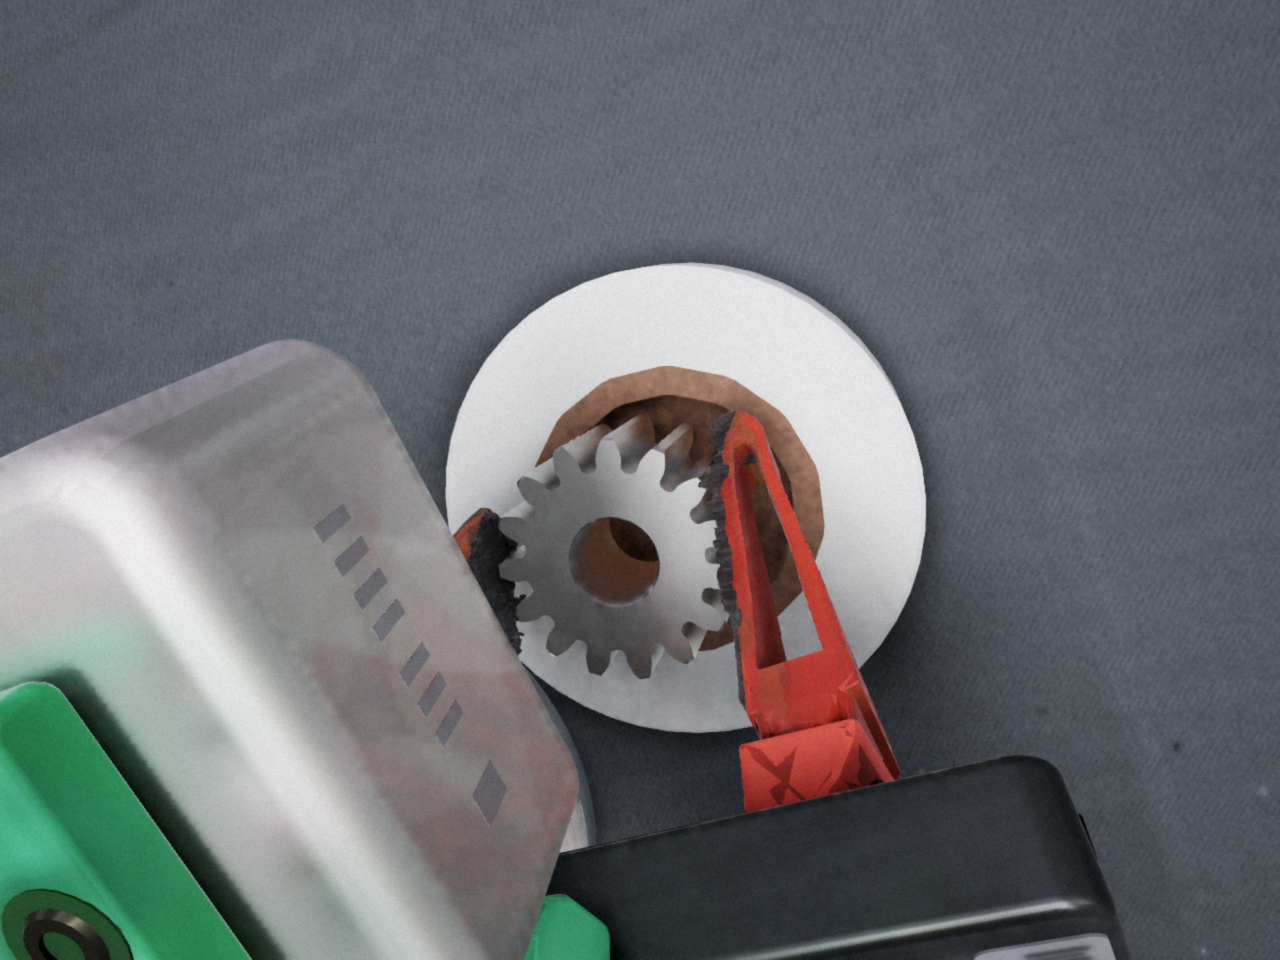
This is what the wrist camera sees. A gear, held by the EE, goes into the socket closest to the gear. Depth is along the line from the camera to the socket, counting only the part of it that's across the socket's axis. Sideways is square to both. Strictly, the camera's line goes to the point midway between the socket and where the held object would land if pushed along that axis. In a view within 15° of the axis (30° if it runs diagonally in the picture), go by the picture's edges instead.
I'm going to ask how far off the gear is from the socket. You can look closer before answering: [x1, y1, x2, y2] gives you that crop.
[480, 330, 930, 780]
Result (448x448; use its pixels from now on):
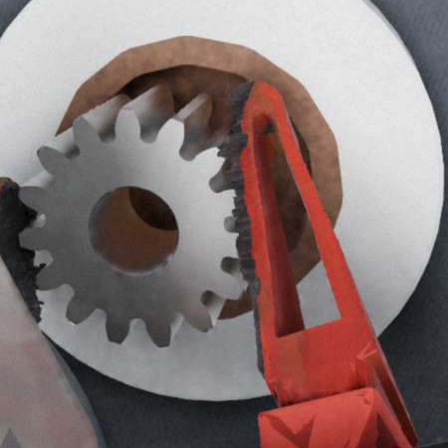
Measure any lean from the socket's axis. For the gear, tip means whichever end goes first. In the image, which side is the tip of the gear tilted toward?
Right
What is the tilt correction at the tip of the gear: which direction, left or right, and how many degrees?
Left, 3°
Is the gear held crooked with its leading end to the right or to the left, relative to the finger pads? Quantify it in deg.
0 degrees
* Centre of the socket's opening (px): (192, 183)
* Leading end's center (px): (166, 192)
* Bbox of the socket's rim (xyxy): [77, 65, 312, 294]
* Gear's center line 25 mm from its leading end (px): (133, 231)
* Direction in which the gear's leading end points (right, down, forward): [0.23, -0.22, 0.95]
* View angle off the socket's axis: 19 degrees
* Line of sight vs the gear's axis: 20 degrees
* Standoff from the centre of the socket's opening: 7 mm
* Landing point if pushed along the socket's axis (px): (173, 182)
